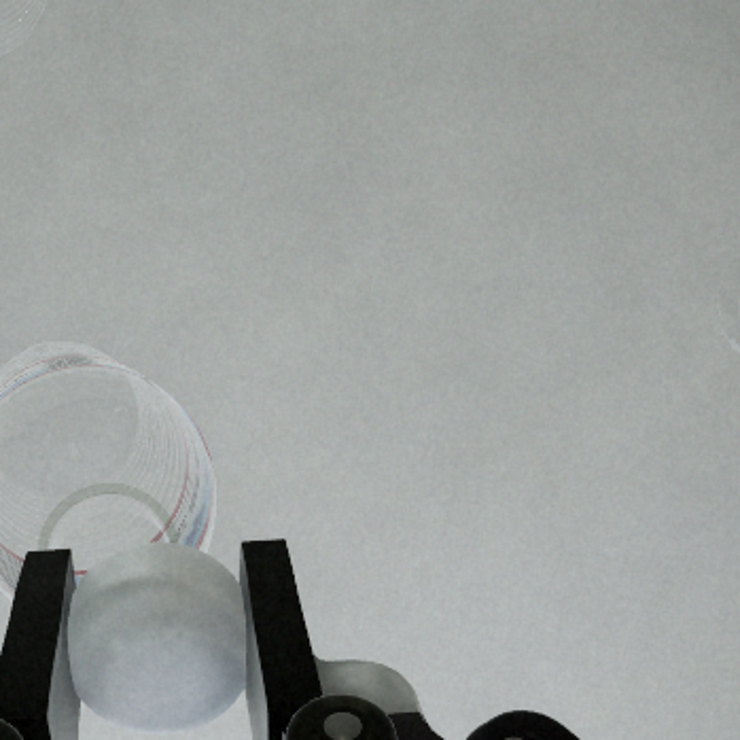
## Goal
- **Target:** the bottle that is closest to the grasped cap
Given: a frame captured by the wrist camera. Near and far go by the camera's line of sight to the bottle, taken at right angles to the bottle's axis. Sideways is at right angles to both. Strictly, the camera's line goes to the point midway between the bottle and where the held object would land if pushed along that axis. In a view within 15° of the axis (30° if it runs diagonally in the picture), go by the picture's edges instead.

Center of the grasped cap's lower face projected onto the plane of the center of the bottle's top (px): [134, 569]
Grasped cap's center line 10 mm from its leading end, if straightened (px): [171, 651]
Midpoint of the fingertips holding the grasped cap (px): [156, 594]
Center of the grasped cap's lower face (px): [158, 624]
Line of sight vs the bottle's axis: 20.9 degrees
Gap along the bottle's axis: 25.5 mm
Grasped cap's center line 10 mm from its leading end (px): [158, 657]

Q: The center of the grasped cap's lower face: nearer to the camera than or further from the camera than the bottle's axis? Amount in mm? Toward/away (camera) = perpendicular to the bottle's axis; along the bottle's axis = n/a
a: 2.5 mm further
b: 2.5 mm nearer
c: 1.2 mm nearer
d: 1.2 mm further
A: d

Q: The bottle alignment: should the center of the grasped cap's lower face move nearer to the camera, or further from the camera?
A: Nearer
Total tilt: 11.9 degrees
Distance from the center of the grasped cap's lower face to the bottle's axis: 3.5 mm
